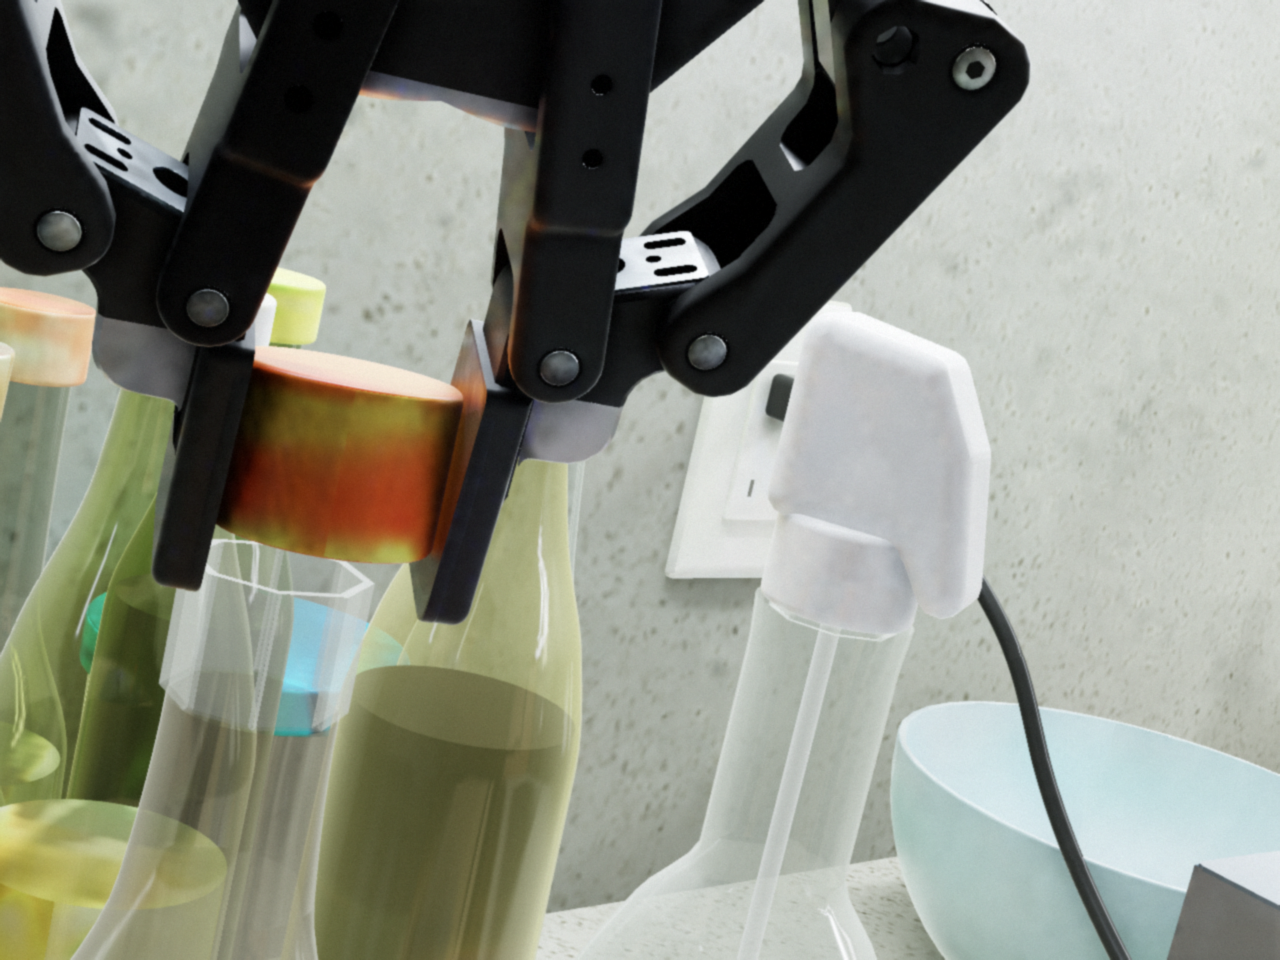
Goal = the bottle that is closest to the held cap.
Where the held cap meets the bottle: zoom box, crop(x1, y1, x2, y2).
crop(110, 170, 580, 640)
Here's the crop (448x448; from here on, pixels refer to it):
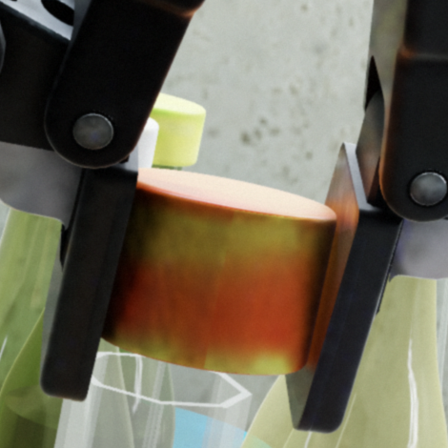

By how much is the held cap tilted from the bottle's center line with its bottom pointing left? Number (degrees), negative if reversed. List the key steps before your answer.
Bottom at (199, 347)
20 mm back along its center line: (225, 209)
If it were straight, that would be at (226, 210)
The difference has a component of 0.9 px left
At about 7.24 px/mm, that's 0.9 / 7.24 = 0.1 mm
Its top leans asin(0.1 / 20) = 0° that way
Answer: 0

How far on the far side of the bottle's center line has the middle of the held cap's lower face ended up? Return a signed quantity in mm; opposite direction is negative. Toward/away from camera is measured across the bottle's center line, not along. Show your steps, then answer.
Bottom at (199, 347), bottle at (162, 378)
Gap along the axis ≈ 5.4 mm
Pushed straight on, it lands at (192, 383)
Its miss has a component of 0.8 px away from the camera
Scale that way ≈ 1.85 px/mm
Offset = 0.8 / 1.85 = 0.4 mm
Answer: 0.4

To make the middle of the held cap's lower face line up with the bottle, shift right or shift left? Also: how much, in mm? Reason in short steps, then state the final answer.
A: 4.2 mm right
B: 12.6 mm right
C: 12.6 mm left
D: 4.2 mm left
Bottom at (199, 347), bottle at (162, 378)
Gap along the axis ≈ 5.4 mm
Pushed straight on, it lands at (192, 383)
Its miss has a component of 30.1 px right
Scale that way ≈ 7.15 px/mm
Offset = 30.1 / 7.15 = 4.2 mm
Answer: D

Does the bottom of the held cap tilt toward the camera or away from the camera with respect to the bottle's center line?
Toward

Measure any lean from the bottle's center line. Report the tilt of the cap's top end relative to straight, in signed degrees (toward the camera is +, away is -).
-2°
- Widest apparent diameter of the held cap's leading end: 219 px
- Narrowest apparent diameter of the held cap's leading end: 44 px
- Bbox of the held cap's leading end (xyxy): [90, 319, 305, 377]
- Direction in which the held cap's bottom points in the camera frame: [-0.21, 0.97, 0.15]
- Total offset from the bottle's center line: 4.2 mm
